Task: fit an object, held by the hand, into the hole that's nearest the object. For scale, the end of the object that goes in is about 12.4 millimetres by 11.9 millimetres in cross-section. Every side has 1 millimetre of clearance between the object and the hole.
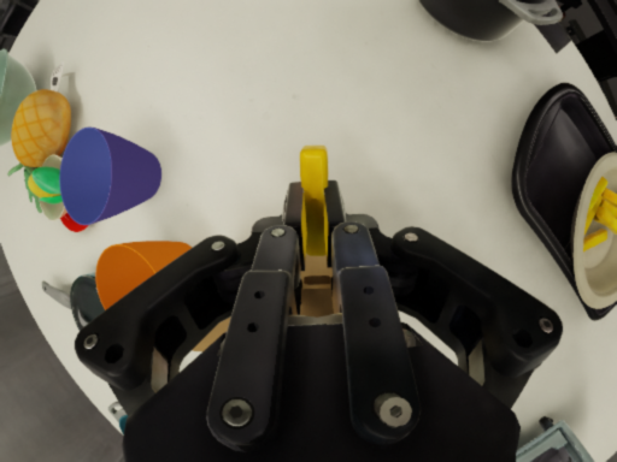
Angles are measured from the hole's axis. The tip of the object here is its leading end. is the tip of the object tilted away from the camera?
yes

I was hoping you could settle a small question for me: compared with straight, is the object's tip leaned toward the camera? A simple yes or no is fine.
No

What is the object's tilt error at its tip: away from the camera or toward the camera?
The tip is off by 22° away from the camera.
